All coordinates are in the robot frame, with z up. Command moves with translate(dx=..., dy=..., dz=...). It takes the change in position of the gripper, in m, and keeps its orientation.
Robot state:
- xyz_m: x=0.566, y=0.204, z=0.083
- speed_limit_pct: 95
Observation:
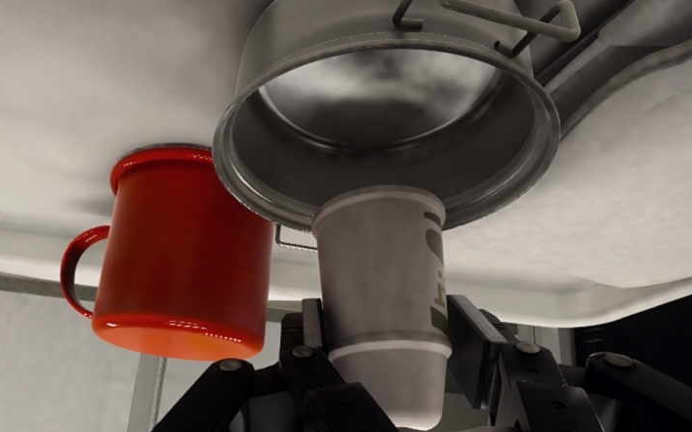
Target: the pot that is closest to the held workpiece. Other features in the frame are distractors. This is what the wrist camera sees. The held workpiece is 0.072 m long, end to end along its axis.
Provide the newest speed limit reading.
95%
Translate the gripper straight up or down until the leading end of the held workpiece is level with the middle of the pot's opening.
translate(dx=0.000, dy=0.000, dz=-0.003)
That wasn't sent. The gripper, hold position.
translate(dx=0.000, dy=0.000, dz=0.000)
